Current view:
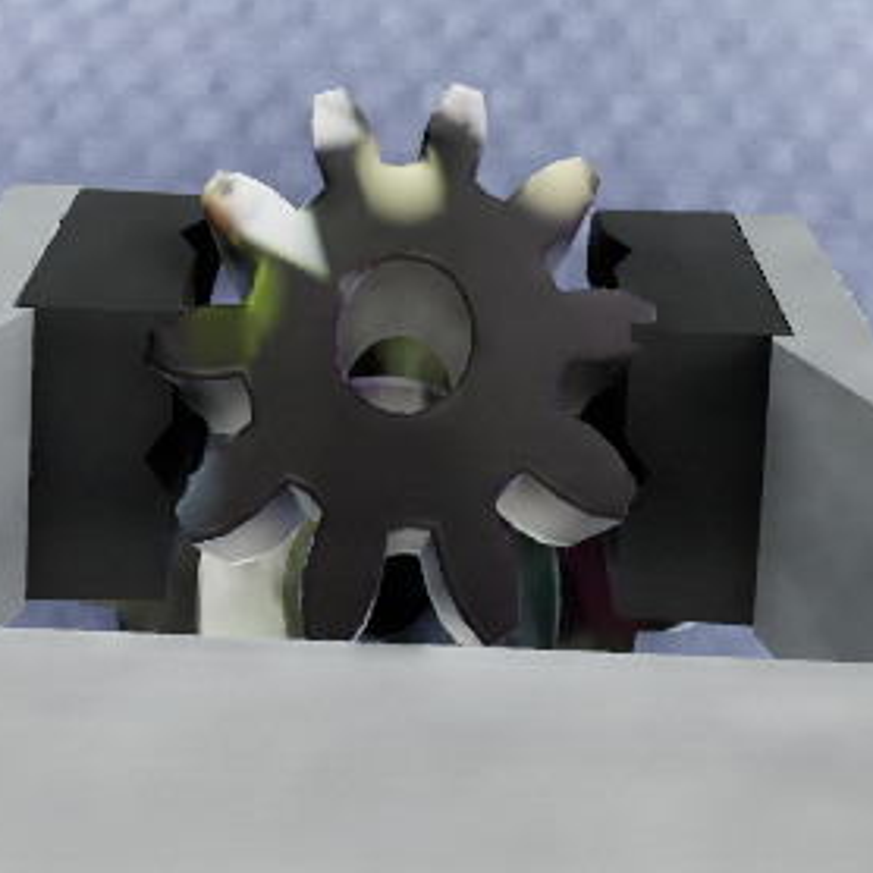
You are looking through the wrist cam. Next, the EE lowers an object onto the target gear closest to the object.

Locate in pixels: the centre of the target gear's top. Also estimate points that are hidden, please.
(379, 588)
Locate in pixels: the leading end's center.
(397, 397)
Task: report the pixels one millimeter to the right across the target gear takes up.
13.4
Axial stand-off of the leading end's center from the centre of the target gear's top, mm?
Unclear when looking along the axis: about 6 to 18 mm. A look from the side would help.
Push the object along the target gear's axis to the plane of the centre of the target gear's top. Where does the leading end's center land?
(396, 398)
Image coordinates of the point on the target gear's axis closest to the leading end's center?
(378, 602)
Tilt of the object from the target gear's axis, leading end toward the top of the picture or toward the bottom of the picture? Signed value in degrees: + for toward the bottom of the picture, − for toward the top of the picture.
+7
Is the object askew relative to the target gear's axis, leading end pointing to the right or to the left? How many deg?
0 deg
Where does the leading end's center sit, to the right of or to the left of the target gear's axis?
right
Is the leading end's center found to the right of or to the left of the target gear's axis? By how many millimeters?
1.2 mm right
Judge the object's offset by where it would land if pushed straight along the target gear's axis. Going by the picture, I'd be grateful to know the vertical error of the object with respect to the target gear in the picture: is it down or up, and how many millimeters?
Up, 12.2 mm
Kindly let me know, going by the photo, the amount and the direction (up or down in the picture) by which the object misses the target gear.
Up, 12.2 mm
